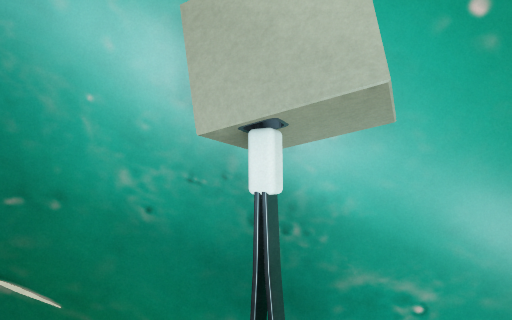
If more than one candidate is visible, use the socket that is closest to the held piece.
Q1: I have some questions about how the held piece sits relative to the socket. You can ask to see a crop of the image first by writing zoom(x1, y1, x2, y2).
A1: zoom(180, 80, 320, 220)
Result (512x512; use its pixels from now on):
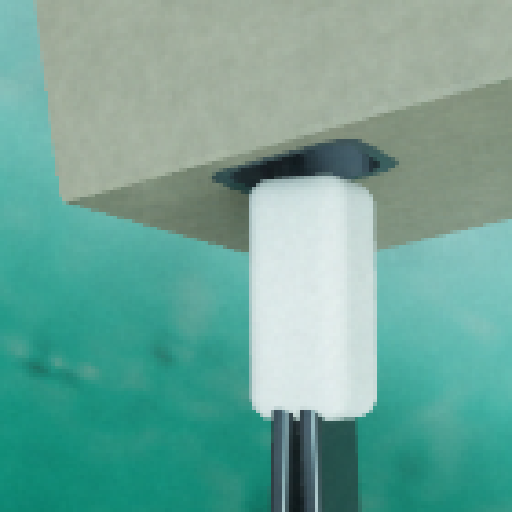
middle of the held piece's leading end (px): [311, 181]
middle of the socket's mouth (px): [306, 170]
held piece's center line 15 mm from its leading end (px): [314, 367]
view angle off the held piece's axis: 81°
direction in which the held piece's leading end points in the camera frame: [-0.01, -1.00, 0.07]
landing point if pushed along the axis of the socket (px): [310, 170]
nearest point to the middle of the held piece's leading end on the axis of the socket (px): [308, 181]
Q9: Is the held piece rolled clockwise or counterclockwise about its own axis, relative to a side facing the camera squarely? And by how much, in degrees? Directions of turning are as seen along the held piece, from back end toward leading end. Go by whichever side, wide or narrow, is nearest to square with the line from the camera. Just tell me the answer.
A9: 24° counterclockwise
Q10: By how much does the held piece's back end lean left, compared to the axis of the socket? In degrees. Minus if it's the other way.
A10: +8
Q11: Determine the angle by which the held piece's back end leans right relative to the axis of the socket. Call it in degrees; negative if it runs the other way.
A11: -8
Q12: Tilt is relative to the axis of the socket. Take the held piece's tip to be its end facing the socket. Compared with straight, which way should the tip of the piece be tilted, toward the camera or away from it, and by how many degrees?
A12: Away from the camera, 5°
